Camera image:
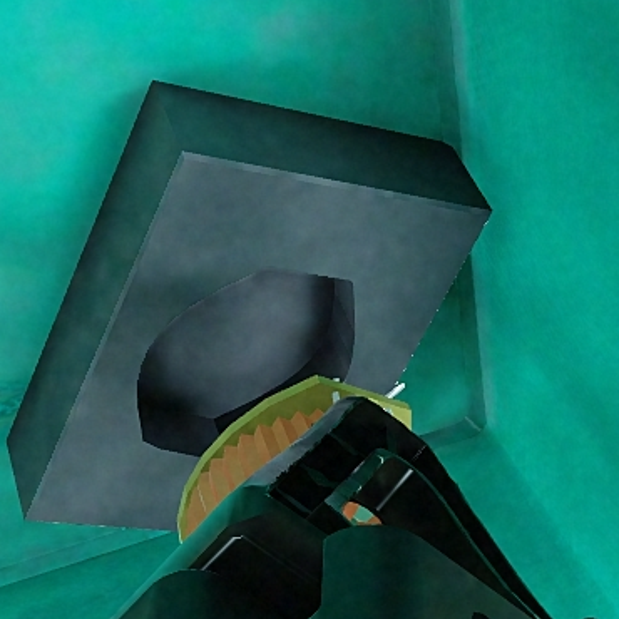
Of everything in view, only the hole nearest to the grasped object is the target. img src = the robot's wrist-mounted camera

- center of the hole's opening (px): [247, 369]
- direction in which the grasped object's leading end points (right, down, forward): [-0.29, -0.62, 0.73]
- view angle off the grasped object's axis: 49 degrees
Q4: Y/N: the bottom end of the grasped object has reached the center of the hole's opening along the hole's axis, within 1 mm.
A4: no
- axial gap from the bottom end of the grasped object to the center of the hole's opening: 23.0 mm
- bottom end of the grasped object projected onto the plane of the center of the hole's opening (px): [246, 358]
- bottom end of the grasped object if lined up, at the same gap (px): [293, 485]
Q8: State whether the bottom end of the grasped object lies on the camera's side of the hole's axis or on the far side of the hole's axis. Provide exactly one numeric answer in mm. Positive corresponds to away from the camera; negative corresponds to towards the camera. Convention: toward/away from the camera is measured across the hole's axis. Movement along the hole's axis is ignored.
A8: -2.2
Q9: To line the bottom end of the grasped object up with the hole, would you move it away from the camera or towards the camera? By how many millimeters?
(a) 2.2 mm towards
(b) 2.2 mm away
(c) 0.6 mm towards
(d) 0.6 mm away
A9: b
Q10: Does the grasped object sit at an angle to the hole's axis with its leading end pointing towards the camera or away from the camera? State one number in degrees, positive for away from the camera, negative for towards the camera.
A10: 0
